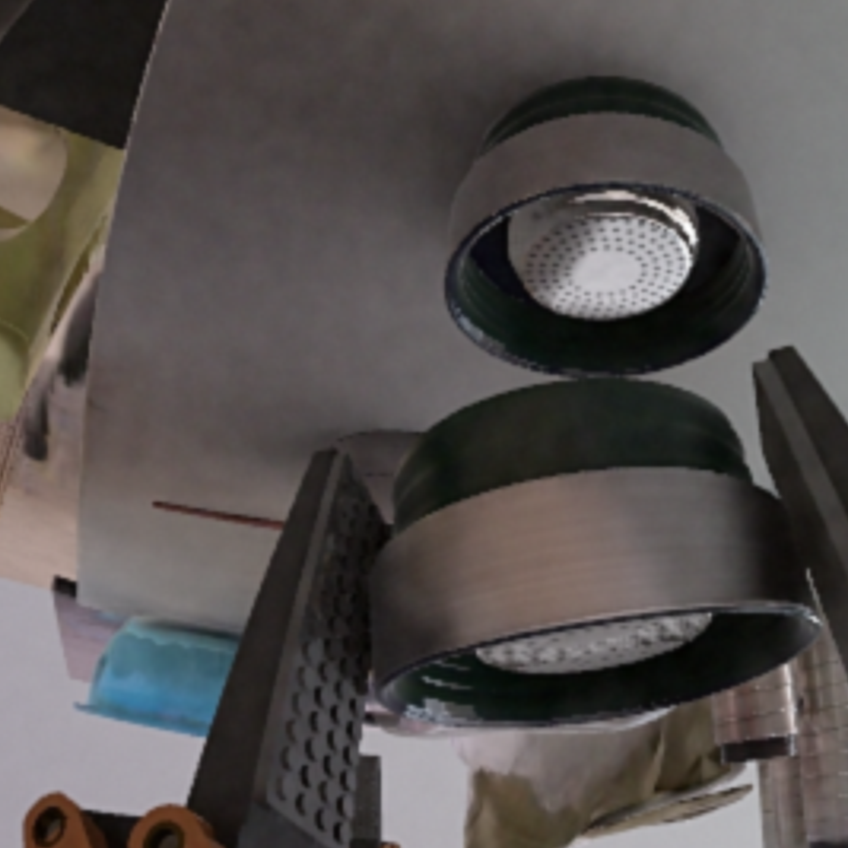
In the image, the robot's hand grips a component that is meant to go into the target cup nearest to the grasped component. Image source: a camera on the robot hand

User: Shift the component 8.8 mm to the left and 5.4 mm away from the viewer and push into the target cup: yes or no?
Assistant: No. That move goes the wrong way. Tilt the component's rear end 7° to the left and 6° away from the viewer, pivoting on its leading end. Shift the component 8.8 mm to the right and 5.4 mm away from the viewer. Then guide it straight in.
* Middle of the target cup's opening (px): (607, 298)
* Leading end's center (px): (568, 477)
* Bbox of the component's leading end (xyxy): [395, 375, 734, 547]
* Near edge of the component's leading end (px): (555, 378)
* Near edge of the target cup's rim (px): (607, 188)
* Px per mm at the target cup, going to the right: 4.8
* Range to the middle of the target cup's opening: 15.5 cm
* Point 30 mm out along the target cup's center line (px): (615, 428)
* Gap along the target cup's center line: 41.9 mm
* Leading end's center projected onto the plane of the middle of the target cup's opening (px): (563, 284)
